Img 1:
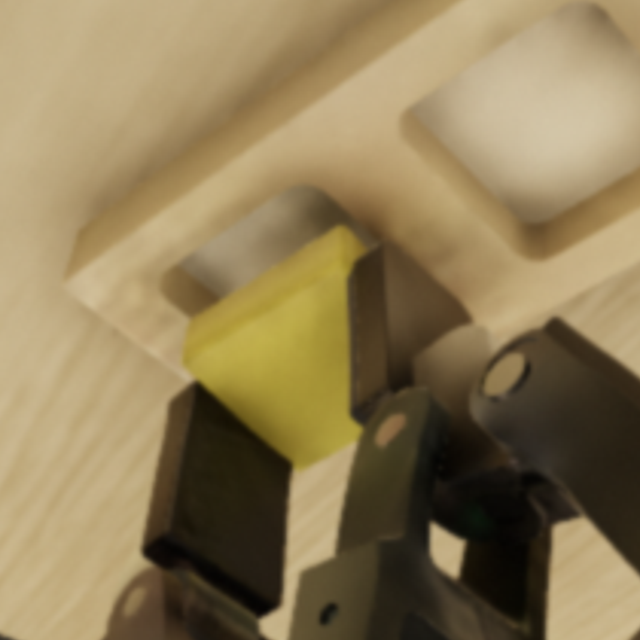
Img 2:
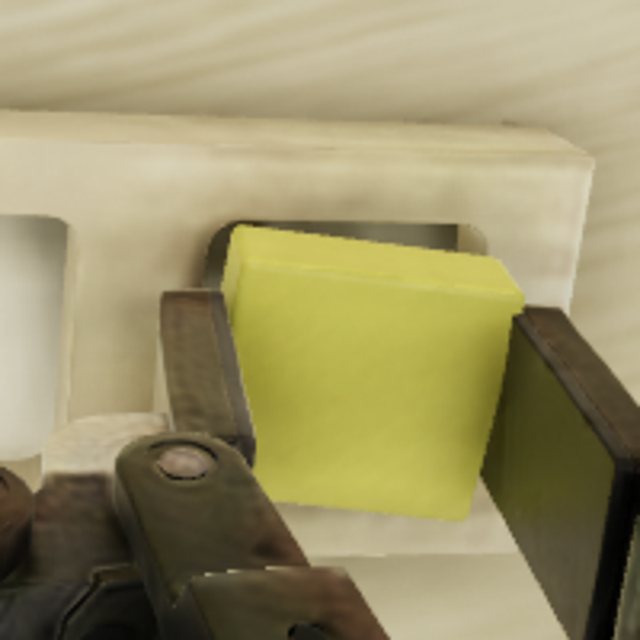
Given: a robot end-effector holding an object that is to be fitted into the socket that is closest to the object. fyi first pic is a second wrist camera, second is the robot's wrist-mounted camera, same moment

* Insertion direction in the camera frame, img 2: [-0.15, -0.27, 0.95]
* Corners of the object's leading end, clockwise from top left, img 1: (184, 320), (343, 219), (455, 343), (300, 431)
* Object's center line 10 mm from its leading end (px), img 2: (358, 393)
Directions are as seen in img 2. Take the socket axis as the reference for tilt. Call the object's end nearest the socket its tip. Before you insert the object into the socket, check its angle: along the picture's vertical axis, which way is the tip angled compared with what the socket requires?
Up
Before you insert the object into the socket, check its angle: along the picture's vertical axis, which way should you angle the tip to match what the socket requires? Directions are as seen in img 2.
Down
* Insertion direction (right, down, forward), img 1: [0.06, -0.70, 0.71]
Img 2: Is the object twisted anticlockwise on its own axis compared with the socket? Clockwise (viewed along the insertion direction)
No
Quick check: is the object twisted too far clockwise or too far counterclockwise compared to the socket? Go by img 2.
clockwise
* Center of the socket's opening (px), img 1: (301, 298)
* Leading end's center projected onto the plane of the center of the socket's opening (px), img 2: (327, 333)
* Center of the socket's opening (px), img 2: (336, 360)
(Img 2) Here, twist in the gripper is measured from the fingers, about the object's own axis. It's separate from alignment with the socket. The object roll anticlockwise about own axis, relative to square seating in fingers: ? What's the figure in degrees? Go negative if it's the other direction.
-6
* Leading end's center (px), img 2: (342, 353)
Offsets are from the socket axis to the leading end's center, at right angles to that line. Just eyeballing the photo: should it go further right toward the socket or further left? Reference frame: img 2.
It should go further right.
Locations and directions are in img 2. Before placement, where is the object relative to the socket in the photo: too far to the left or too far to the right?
It's too far to the left.
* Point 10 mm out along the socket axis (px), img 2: (362, 395)
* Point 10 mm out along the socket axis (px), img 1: (295, 342)
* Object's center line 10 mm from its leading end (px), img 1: (318, 372)
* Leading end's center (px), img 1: (320, 332)
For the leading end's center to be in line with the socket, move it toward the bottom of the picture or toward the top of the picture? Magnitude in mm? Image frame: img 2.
Down, 3.6 mm
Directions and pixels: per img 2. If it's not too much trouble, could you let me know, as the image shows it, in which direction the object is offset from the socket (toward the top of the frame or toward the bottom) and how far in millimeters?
Toward the top of the frame, 3.6 mm
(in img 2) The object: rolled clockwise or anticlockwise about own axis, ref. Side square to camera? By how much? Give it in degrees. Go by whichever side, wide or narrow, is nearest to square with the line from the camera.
Clockwise, 31°
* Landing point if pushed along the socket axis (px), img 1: (323, 306)
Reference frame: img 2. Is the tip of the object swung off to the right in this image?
Yes.
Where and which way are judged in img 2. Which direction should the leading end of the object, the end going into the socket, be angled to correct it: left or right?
left
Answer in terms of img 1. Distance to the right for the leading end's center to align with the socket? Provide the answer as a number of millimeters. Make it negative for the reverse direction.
-3.7
